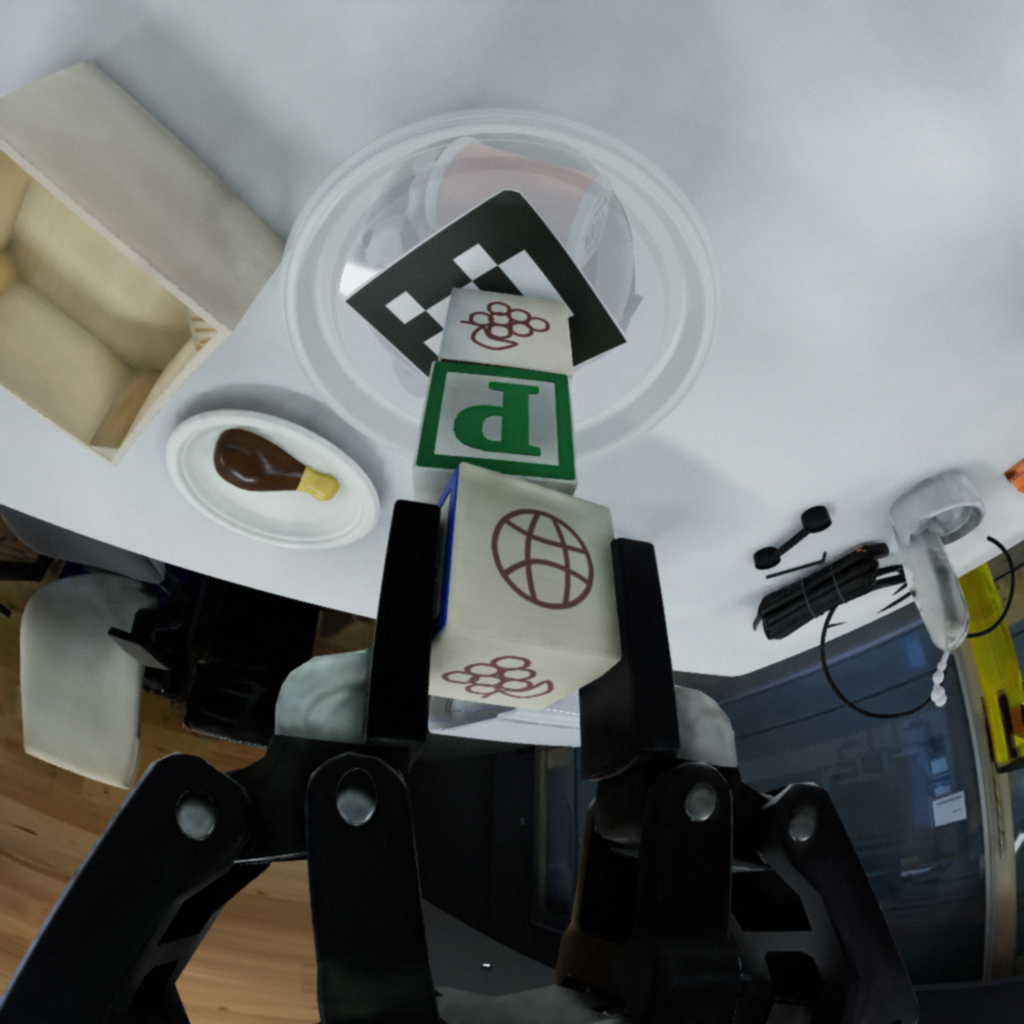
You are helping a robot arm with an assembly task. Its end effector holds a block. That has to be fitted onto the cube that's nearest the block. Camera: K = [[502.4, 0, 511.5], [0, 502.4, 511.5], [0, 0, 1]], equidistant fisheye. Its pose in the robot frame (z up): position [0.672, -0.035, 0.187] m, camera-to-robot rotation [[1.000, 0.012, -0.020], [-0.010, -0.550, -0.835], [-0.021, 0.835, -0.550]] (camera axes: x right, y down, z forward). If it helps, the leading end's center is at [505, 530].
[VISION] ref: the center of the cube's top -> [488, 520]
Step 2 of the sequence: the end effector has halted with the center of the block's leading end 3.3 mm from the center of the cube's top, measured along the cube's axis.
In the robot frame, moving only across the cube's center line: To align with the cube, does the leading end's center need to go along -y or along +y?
-y

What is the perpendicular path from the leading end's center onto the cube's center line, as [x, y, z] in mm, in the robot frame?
[-3.4, -1.7, 0.0]

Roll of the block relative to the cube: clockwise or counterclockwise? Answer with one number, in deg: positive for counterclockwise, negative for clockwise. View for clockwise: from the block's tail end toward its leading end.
-18

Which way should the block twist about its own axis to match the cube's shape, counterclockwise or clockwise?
Counterclockwise

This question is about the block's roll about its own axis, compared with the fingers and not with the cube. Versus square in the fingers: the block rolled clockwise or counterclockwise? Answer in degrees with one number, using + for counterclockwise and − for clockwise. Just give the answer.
-11

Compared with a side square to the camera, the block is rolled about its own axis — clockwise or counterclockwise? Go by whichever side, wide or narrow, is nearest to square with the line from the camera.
Clockwise

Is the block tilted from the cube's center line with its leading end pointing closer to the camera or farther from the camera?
Farther

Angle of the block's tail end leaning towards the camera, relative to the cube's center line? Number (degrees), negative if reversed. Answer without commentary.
5

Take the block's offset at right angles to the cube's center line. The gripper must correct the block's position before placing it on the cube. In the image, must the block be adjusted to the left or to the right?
To the left

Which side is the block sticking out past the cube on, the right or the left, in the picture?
right

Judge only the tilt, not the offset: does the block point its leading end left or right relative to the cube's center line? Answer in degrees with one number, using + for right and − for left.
-1

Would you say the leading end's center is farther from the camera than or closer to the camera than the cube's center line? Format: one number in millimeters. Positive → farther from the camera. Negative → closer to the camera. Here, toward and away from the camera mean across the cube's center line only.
-1.9

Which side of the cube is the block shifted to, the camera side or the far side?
The camera side, 1.9 mm.

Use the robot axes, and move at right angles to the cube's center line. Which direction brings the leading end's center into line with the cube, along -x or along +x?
-x
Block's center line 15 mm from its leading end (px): [504, 600]
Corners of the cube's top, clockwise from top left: [410, 467], [580, 482], [549, 560], [416, 550]
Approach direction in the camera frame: [0.02, -0.83, 0.55]
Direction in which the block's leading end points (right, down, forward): [0.00, -0.78, 0.62]
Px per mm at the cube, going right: 5.1
